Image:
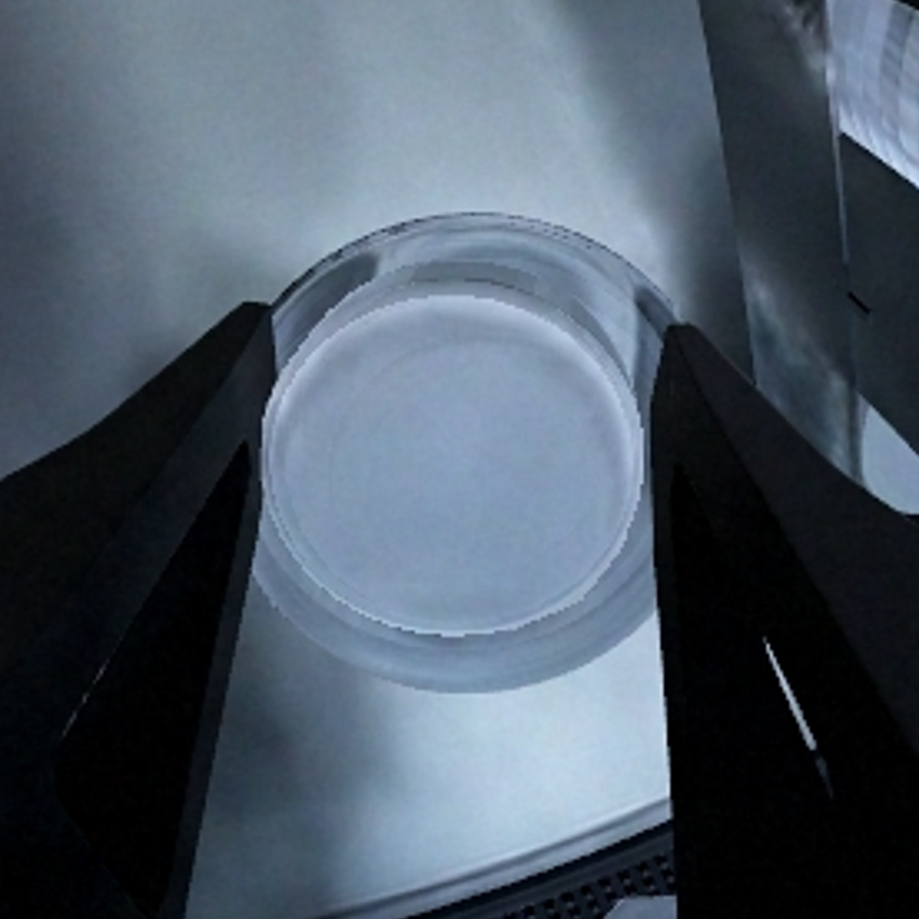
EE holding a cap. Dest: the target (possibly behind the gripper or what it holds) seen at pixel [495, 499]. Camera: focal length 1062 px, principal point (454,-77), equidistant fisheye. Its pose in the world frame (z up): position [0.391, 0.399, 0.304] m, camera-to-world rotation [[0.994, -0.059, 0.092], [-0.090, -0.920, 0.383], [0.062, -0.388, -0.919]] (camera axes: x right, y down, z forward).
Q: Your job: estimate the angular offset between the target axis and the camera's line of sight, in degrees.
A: 10°
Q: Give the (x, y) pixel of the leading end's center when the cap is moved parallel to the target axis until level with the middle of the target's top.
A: (454,423)
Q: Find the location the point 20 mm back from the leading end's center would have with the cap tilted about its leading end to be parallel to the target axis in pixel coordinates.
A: (472,444)
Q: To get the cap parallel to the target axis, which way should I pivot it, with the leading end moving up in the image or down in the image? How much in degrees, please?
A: down, 7°
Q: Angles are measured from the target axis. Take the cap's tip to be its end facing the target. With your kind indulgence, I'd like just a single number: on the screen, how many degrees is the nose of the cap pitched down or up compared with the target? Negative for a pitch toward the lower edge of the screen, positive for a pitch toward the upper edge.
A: +7°
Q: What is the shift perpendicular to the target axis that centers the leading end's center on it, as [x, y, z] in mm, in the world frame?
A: [4.3, -10.7, 0.0]
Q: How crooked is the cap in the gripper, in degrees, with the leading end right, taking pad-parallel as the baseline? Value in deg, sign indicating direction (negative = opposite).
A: -1
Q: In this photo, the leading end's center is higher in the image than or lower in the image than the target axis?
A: higher
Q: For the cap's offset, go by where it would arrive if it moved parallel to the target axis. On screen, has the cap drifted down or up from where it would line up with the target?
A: Up
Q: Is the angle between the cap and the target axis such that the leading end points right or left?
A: right
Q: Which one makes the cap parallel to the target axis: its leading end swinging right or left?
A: left
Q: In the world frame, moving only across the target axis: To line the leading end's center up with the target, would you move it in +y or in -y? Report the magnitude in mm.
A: -y, 11 mm
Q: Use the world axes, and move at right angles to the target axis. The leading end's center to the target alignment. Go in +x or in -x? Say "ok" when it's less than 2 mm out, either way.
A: +x
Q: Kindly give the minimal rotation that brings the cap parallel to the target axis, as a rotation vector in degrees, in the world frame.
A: [-7, 4, 0]
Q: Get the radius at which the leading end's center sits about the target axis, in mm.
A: 11 mm
